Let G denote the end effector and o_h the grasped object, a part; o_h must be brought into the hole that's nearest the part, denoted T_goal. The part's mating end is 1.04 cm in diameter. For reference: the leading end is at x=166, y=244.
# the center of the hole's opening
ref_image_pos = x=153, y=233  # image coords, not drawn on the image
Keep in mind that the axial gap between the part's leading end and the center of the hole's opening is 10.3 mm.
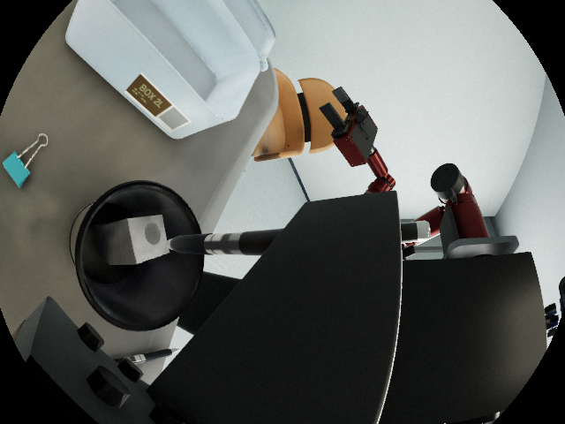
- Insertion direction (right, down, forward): [-0.97, 0.17, 0.20]
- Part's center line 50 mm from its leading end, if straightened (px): x=228, y=235
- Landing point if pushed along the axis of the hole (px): x=156, y=245
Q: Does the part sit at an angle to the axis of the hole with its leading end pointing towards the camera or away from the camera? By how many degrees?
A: Away, 20°
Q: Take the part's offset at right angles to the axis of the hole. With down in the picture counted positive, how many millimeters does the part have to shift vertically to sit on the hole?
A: -8.5 mm
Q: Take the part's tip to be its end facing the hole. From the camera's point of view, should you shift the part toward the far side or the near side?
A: The near side
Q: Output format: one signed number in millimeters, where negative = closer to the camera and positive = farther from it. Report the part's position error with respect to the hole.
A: 2.0
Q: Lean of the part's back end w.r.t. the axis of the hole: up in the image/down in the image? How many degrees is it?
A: Down, 2°
